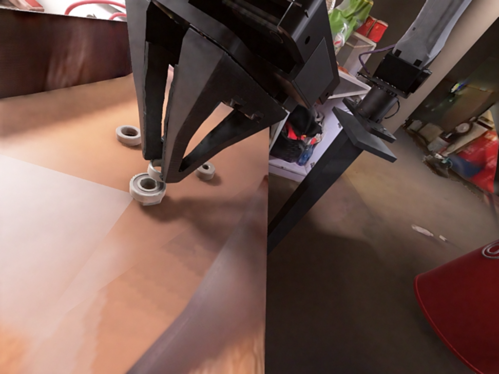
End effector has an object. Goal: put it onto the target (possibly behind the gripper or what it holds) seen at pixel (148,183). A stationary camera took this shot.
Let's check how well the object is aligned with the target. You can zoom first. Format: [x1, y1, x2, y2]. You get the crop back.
[110, 140, 210, 240]
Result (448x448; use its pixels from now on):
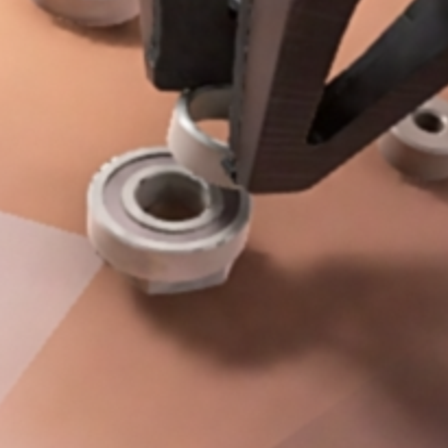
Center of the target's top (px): [173, 195]
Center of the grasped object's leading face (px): [231, 152]
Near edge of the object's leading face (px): [228, 190]
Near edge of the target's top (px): [165, 250]
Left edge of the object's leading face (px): [166, 138]
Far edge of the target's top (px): [181, 145]
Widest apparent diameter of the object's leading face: 129 px
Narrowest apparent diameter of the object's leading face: 72 px
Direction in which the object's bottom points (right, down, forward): [-0.46, 0.72, 0.51]
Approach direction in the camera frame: [-0.38, 0.68, 0.62]
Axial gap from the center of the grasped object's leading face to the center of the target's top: 5.7 mm
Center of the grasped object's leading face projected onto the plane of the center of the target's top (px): [227, 179]
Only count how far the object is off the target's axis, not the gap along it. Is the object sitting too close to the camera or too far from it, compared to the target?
Too far
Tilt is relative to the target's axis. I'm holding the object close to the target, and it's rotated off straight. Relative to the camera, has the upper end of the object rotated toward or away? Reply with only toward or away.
away
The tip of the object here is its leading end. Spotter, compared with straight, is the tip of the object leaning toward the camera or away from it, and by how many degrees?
Toward the camera, 5°
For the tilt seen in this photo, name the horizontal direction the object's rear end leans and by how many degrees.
Right, 7°
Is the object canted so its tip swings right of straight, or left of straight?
Left
